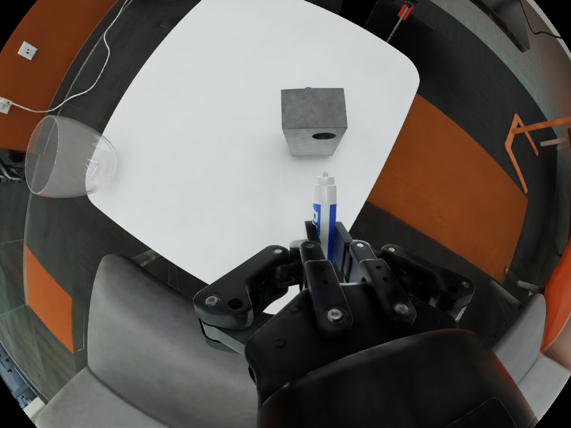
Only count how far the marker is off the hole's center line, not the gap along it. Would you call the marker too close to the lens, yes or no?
Yes
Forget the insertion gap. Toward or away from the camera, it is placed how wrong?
Too much toward the camera
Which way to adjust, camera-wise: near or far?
Far.
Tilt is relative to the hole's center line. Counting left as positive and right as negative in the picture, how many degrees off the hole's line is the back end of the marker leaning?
3°
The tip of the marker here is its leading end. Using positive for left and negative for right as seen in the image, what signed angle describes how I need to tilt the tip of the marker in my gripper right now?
3°
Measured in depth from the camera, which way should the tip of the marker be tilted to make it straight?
Away from the camera
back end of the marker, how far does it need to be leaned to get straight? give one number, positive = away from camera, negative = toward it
-8°
